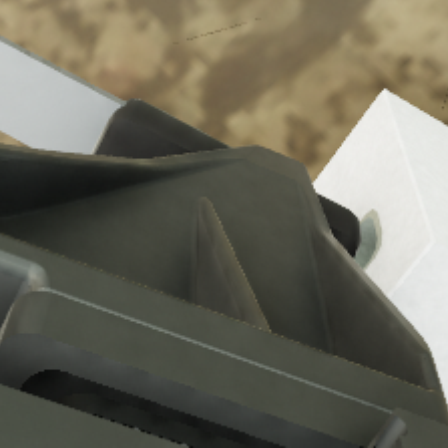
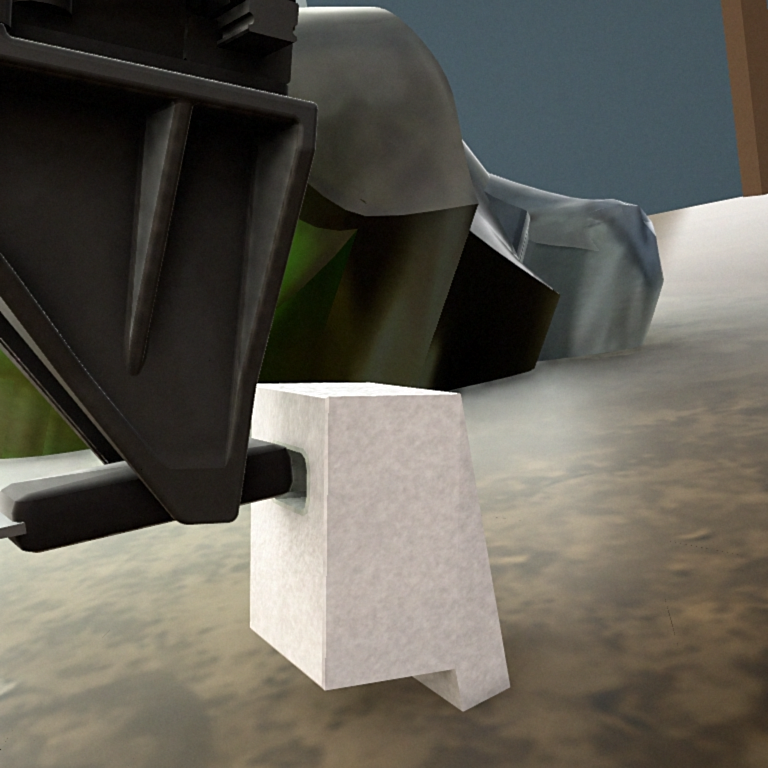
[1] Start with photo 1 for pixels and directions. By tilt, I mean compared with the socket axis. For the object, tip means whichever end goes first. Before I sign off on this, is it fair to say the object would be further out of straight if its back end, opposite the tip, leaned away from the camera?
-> Yes
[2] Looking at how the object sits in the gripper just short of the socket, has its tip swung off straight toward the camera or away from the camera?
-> Its tip has swung 9.4° toward the camera.
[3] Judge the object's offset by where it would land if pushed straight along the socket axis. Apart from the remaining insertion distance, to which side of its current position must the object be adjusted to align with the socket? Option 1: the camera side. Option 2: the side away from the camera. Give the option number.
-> 2
